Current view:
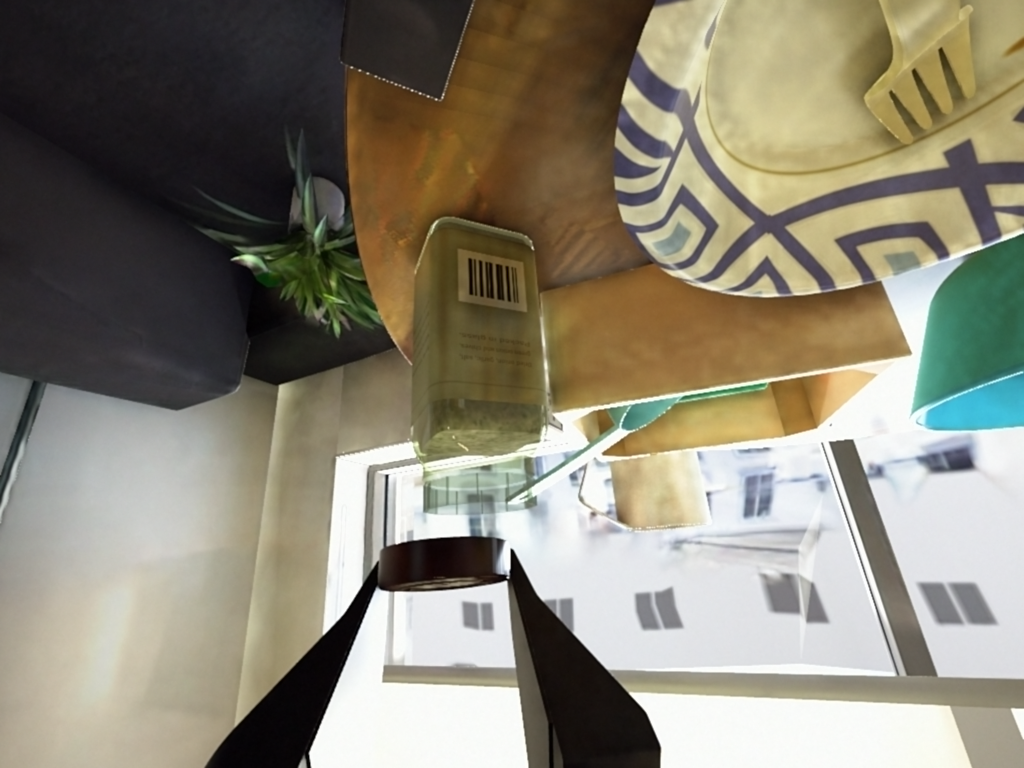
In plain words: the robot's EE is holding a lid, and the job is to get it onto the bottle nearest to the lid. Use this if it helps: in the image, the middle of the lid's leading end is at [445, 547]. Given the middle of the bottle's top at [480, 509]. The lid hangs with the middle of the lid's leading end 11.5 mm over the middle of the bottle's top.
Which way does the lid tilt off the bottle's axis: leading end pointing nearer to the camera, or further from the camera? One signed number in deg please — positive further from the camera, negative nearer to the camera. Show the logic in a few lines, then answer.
If it were straight, the lid would be seen about 88° from end-on
It's seen about 81° from end-on
Its back end leans 88 - 81 = 7° nearer to the camera, so its leading end points further from the camera
Answer: 7

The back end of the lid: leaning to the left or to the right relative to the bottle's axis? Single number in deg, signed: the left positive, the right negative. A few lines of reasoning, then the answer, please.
Leading end at [445, 547]
10 mm back along its center line: [446, 578]
If it were straight, that would be at [445, 578]
The difference has a component of 0.4 px to the right
At about 2.96 px/mm, that's 0.4 / 2.96 = 0.1 mm
Its back end leans asin(0.1 / 10) = 1° that way, so its leading end points to the left
Answer: -1

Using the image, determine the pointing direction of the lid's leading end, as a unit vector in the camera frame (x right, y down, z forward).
[-0.08, -0.88, 0.47]

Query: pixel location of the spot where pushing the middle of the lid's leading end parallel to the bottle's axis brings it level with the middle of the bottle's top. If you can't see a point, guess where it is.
[445, 514]
